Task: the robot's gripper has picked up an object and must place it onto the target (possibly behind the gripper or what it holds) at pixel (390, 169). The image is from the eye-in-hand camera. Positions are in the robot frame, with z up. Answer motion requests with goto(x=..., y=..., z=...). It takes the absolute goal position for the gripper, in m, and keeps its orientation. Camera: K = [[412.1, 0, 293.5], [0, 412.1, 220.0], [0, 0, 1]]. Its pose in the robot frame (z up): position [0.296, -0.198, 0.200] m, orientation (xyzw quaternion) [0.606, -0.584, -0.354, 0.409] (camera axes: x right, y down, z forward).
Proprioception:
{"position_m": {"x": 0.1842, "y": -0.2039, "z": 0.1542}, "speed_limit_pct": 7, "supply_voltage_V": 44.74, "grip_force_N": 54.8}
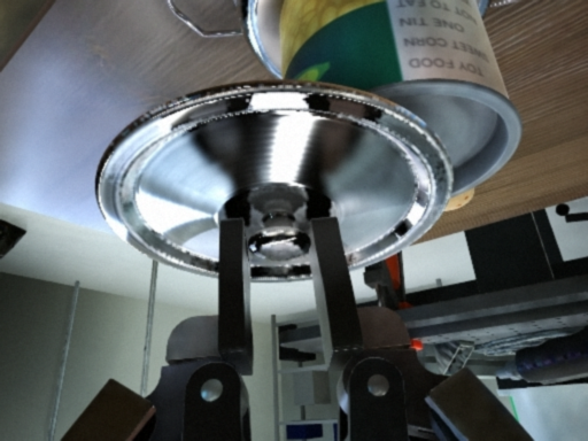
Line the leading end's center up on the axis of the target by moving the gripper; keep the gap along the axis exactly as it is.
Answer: goto(x=0.1926, y=-0.2367, z=0.1542)
